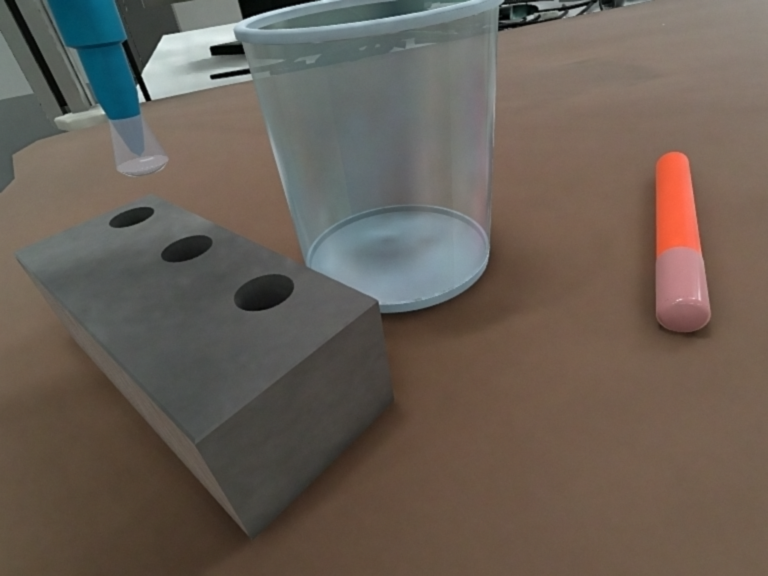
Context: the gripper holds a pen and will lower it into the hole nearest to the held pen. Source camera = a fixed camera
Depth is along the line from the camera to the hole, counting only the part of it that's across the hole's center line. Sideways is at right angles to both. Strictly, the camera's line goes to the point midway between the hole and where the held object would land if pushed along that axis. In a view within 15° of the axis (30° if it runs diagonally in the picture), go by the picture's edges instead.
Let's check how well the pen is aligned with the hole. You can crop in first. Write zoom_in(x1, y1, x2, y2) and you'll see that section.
zoom_in(0, 0, 420, 420)
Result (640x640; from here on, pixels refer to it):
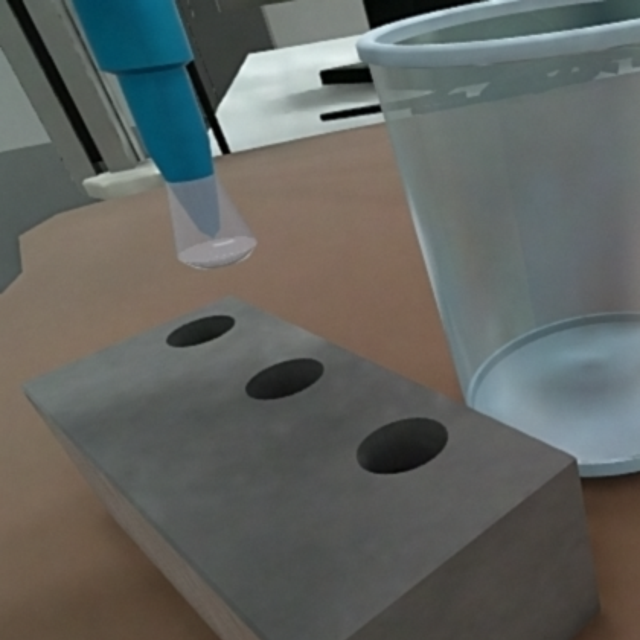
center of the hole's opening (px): [285, 378]
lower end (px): [221, 258]
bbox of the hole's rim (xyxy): [245, 358, 324, 399]
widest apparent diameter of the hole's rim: 82 px
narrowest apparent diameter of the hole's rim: 35 px
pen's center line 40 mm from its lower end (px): [135, 31]
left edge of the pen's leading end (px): [184, 267]
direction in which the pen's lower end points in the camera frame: [0.08, 0.83, 0.56]
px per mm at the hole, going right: 4.8
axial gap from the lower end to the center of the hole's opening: 27.3 mm
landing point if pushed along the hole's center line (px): [272, 373]
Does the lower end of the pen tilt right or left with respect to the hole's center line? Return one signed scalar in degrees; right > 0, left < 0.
-3.2
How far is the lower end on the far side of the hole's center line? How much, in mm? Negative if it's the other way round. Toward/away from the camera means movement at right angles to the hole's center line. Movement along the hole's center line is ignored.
4.2
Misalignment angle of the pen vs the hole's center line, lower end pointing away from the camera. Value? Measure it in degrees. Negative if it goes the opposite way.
-1.3
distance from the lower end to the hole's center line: 4.6 mm
